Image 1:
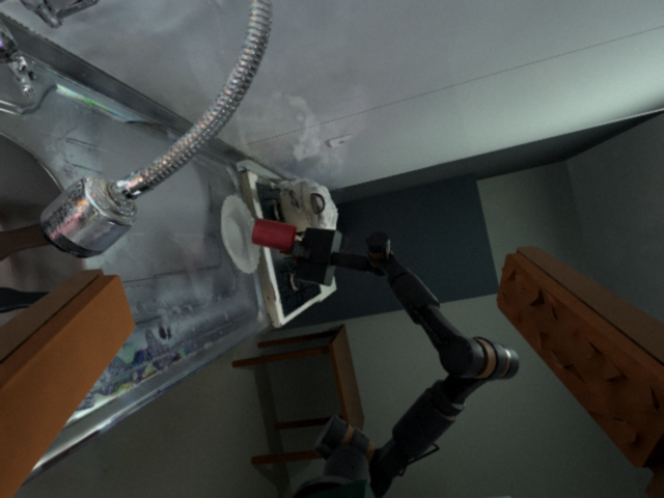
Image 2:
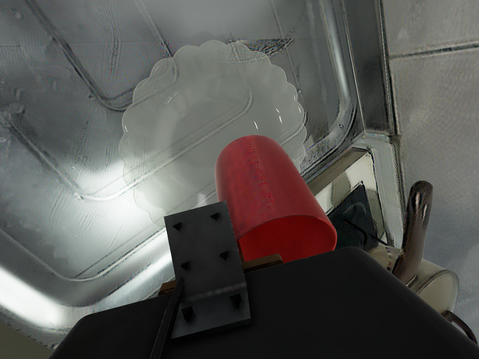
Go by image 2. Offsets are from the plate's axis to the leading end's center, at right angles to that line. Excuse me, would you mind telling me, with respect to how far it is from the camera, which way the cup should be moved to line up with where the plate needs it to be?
Nearer the camera
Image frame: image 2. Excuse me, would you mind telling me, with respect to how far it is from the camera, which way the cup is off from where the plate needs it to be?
Too far from the camera
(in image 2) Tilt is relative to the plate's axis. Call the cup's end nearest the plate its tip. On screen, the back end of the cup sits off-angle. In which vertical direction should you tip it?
Up
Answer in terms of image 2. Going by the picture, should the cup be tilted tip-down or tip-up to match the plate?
tip-down
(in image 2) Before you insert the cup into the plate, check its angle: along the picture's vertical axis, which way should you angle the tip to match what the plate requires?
Down
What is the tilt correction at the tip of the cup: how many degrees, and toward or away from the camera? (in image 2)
5.9° toward the camera
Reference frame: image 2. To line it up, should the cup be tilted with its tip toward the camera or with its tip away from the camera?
Tilt it 5.9° with its tip toward the camera.
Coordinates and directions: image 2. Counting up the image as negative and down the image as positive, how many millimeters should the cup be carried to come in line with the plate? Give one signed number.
-5 mm
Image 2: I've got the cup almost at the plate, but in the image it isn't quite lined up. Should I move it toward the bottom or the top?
top
